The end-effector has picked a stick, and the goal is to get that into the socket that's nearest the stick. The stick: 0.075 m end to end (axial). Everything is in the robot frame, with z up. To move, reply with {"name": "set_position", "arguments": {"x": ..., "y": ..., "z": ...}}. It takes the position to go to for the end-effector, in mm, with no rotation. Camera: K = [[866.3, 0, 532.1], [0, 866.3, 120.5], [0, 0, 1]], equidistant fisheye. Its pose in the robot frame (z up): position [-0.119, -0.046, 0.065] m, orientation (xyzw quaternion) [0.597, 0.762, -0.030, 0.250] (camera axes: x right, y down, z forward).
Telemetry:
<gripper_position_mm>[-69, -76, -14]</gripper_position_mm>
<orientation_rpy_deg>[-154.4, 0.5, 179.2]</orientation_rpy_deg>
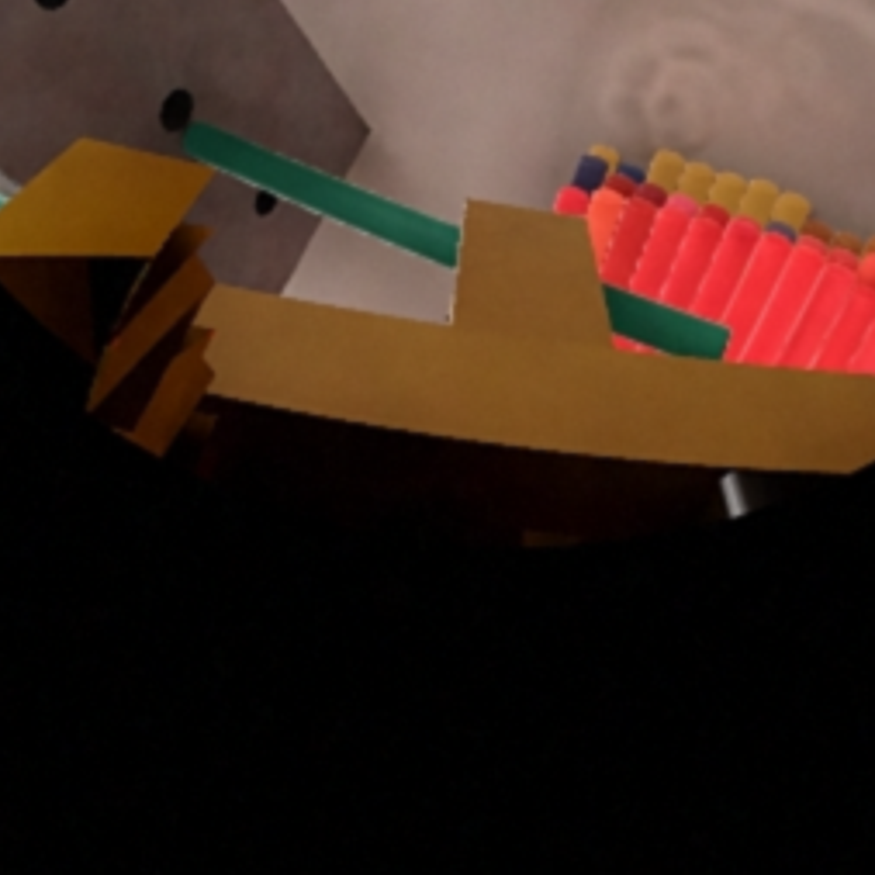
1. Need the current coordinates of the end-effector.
[-69, -76, -14]

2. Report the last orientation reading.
[-154.4, 0.5, 179.2]

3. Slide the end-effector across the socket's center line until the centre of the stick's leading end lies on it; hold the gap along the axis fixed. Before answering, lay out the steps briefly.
Now at [-69, -76, -14]
Move by [-4, 0, 1]
x: -69 - 4 = -73
y: -76 + 0 = -76
z: -14 + 1 = -13
Final answer: {"name": "set_position", "arguments": {"x": -73, "y": -76, "z": -13}}

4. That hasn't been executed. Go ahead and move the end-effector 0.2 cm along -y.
{"name": "set_position", "arguments": {"x": -69, "y": -78, "z": -14}}
